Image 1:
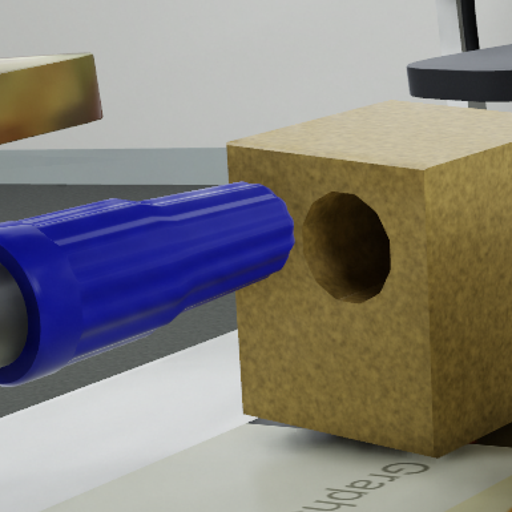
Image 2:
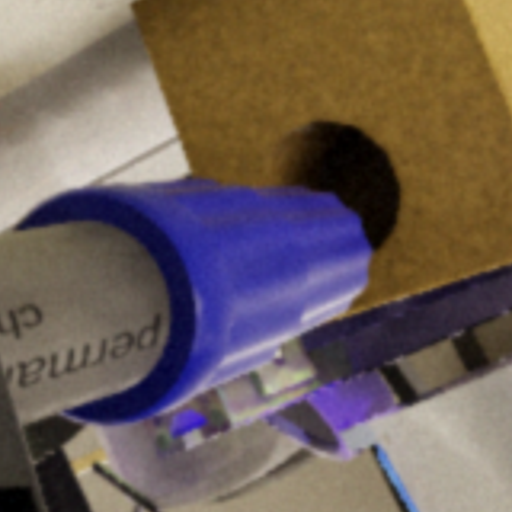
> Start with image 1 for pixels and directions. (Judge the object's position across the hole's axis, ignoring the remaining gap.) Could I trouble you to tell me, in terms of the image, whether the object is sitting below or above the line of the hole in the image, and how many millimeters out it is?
Above, 6 mm
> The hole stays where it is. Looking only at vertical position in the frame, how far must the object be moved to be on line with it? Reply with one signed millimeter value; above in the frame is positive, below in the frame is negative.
-6 mm
